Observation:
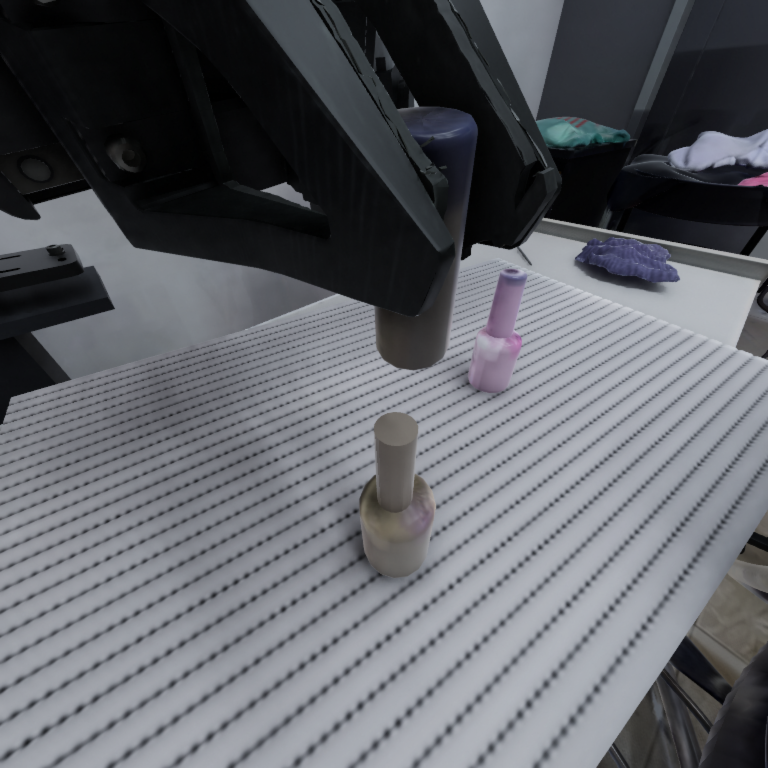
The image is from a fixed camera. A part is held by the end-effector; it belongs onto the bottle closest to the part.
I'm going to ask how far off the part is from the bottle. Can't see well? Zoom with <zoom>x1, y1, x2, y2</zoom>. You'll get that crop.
<zoom>300, 280, 490, 470</zoom>
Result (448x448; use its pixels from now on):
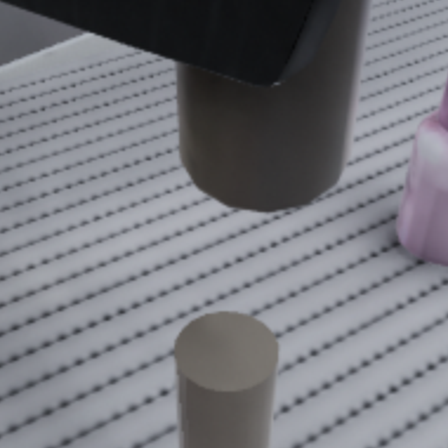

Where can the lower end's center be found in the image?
(264,153)

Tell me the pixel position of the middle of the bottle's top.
(226,349)

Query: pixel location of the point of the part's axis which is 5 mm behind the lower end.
(266,112)

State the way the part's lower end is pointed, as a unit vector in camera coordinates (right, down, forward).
[0.04, 0.62, 0.79]

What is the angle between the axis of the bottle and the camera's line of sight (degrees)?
41°

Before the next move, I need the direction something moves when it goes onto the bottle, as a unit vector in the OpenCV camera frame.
[0.01, 0.76, 0.66]

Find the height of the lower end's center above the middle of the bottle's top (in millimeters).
25.1 mm

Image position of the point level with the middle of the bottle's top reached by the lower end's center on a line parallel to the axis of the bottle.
(253,337)

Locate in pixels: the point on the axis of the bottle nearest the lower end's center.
(231,164)

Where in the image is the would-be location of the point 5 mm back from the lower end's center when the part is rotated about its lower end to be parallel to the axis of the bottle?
(267,105)

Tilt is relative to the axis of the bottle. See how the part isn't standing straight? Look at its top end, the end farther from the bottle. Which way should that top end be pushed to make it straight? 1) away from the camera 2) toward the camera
1

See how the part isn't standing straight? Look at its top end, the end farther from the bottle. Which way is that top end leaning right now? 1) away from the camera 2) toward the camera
2

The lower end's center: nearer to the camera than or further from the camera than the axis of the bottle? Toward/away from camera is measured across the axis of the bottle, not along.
further

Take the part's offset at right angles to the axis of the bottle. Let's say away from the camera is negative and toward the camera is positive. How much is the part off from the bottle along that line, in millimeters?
-1.9 mm
